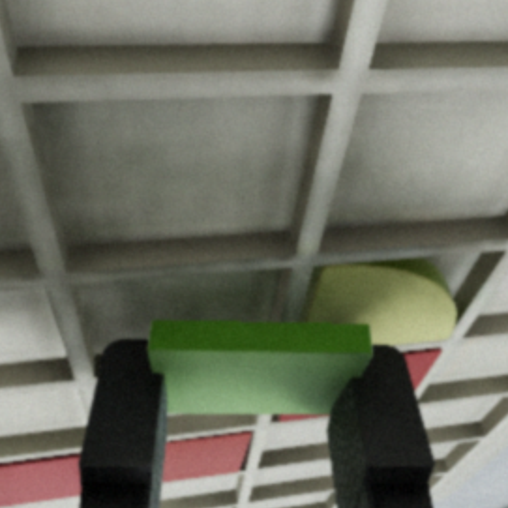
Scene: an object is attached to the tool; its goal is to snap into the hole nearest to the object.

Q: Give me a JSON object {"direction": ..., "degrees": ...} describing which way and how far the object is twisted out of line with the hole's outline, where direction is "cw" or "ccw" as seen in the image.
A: {"direction": "ccw", "degrees": 2}
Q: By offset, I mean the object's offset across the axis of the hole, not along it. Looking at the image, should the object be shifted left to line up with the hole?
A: Yes
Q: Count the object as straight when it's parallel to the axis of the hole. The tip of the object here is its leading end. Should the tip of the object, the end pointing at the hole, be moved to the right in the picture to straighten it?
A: No
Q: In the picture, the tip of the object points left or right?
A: right
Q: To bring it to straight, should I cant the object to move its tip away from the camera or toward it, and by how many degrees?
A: Tip away from the camera, 4°
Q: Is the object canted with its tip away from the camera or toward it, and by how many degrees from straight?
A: Tip toward the camera, 4°
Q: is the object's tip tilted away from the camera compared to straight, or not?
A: no
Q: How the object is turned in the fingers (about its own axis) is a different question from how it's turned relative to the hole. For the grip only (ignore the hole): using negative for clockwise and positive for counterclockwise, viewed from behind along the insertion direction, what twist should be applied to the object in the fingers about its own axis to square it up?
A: -2°
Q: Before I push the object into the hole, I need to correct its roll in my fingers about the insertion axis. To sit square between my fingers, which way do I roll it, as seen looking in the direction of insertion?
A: Clockwise
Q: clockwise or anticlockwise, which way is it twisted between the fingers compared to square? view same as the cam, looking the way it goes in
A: anticlockwise
